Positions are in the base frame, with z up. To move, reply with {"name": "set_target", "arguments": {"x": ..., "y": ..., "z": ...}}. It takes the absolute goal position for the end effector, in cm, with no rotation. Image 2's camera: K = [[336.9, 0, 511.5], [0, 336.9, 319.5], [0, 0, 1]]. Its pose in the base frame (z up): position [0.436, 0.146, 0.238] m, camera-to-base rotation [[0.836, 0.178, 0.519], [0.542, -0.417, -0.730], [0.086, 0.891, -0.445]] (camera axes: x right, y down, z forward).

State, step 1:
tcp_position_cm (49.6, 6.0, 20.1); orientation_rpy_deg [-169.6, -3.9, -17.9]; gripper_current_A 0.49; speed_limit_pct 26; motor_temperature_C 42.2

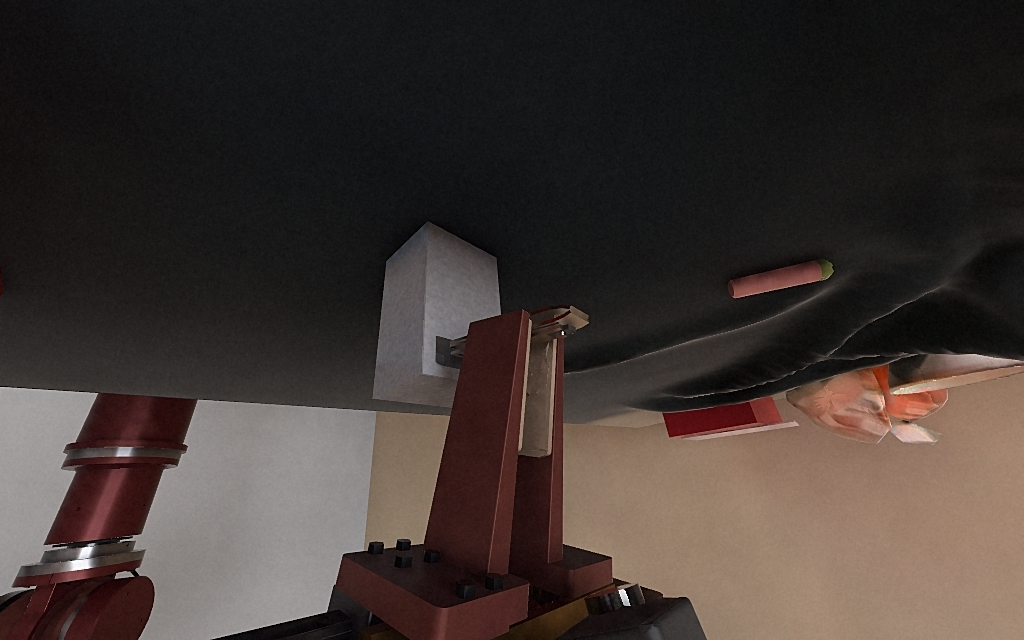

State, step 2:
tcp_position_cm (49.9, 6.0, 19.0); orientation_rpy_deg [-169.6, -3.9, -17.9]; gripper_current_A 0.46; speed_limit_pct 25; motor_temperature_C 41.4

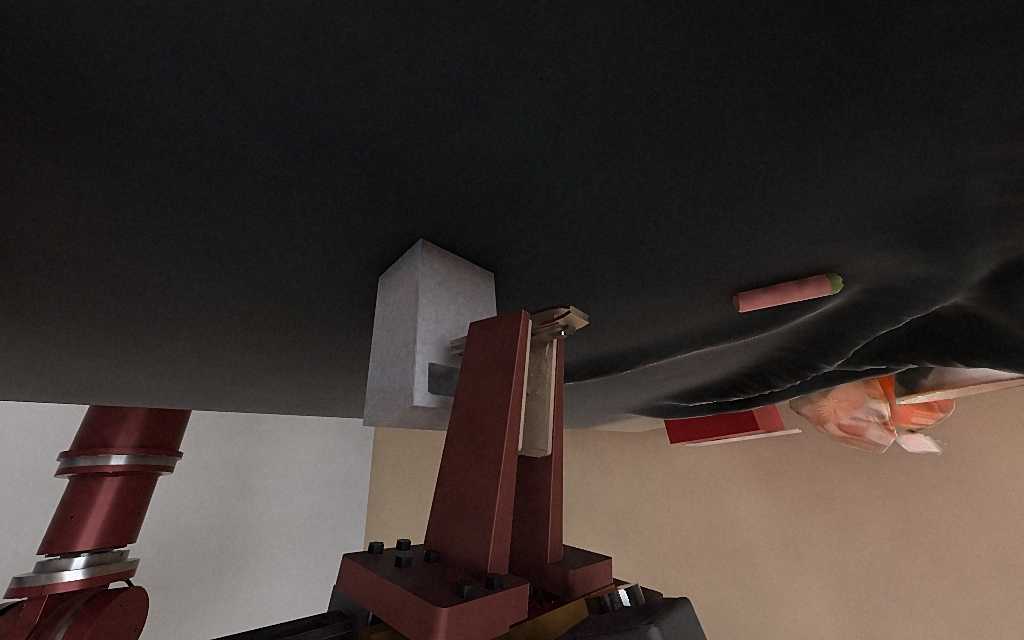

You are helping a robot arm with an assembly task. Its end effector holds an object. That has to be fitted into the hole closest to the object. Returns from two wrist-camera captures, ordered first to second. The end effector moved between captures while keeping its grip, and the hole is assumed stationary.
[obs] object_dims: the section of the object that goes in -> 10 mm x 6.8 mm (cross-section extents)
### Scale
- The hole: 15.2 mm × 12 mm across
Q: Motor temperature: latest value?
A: 41.4 C

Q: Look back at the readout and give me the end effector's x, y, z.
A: (49.9, 6.0, 19.0)

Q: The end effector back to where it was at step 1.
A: {"name": "set_target", "arguments": {"x": 49.6, "y": 6.0, "z": 20.1}}
